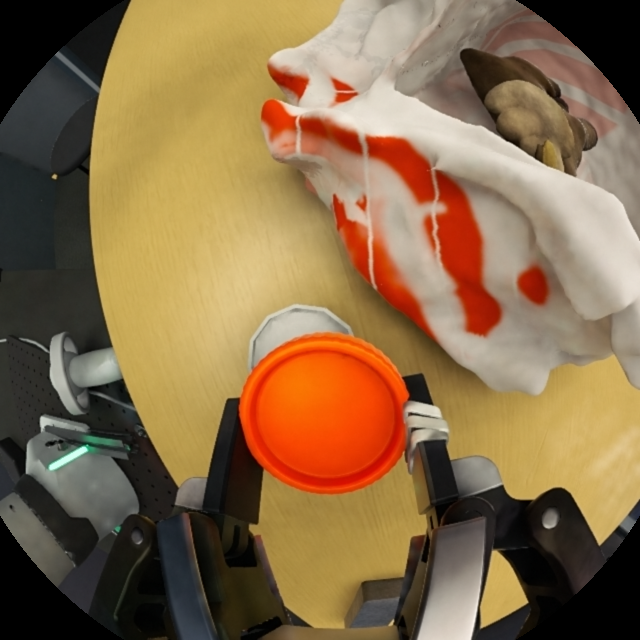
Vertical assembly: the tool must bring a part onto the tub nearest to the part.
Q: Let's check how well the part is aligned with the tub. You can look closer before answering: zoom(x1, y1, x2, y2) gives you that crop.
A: zoom(190, 240, 440, 490)
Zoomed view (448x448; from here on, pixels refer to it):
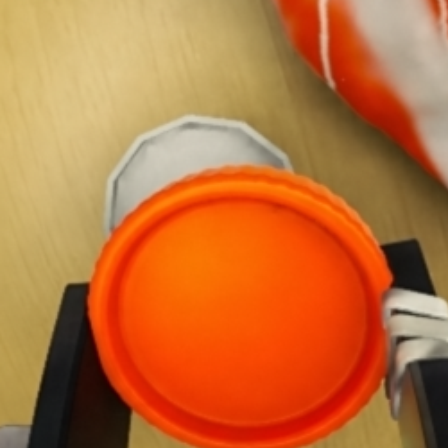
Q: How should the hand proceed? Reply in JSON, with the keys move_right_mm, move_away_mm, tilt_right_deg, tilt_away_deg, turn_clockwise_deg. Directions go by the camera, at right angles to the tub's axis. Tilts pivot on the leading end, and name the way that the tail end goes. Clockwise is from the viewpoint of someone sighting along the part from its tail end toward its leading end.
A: {"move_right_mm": -10.1, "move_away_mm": -10.1, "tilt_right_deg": 7, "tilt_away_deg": 1, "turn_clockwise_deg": 0}
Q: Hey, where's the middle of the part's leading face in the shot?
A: (244,311)
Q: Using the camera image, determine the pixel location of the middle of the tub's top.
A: (203,219)
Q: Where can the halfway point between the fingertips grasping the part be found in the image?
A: (244,284)
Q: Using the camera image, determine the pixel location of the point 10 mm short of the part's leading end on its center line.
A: (237,334)
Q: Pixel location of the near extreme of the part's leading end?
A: (264,165)
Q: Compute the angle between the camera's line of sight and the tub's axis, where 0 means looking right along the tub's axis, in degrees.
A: 14
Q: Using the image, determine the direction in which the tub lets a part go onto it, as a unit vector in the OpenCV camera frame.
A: [0.01, -0.06, 1.00]
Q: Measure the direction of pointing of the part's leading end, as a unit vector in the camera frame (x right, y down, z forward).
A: [0.13, -0.02, 0.99]
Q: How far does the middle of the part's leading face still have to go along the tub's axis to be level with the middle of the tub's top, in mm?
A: Can't tell exactly when looking along the axis: about 17 to 28 mm. A look from the side would help.
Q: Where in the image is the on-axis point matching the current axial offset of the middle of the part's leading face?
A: (192,249)
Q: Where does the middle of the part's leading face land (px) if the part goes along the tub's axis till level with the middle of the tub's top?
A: (243,268)
